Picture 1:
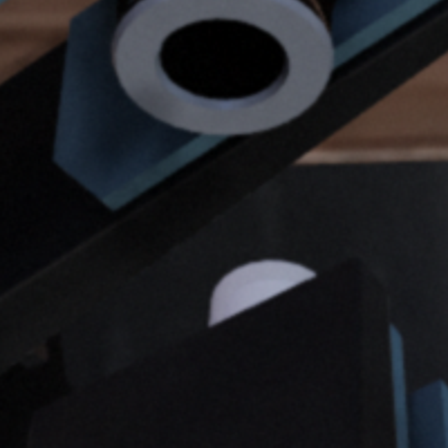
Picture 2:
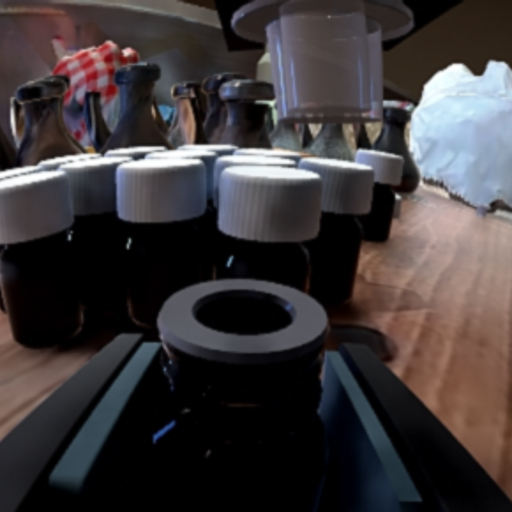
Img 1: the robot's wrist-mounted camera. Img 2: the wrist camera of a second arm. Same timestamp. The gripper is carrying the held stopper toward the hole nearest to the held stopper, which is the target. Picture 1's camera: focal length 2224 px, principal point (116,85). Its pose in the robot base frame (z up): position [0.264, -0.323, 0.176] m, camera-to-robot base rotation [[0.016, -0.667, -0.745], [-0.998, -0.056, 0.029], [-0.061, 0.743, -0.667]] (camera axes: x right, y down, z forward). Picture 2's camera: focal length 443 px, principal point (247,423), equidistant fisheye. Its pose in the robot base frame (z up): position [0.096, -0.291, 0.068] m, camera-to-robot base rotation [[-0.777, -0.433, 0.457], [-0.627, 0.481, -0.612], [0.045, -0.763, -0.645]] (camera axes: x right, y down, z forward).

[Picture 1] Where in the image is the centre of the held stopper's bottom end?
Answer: (272,304)

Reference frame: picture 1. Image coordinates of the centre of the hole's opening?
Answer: (221,65)

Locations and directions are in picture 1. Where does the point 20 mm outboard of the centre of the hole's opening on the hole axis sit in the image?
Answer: (214,249)

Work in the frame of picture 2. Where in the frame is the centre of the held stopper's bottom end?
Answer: (330,120)

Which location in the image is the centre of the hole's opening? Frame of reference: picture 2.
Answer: (244,310)

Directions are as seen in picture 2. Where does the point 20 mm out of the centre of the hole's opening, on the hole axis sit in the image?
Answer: (253,125)

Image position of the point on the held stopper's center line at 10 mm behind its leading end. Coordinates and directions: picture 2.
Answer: (323,26)

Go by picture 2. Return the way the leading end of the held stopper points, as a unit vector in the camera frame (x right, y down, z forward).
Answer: [0.08, 0.83, 0.56]

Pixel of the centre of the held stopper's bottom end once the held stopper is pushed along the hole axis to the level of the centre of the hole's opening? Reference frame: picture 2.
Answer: (309,311)

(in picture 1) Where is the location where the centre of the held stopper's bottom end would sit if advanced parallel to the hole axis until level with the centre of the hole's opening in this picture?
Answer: (275,109)

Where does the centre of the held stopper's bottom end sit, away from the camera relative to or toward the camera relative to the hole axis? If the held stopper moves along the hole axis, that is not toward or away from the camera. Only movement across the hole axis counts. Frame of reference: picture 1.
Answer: away

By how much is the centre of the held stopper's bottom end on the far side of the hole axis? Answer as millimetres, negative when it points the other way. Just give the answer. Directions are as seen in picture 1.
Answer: +5.5

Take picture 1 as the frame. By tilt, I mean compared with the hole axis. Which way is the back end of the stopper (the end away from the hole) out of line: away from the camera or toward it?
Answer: Toward it

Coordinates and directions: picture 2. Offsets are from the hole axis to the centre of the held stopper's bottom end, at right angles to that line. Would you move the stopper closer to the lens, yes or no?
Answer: Yes

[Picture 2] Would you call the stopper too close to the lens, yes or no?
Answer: No
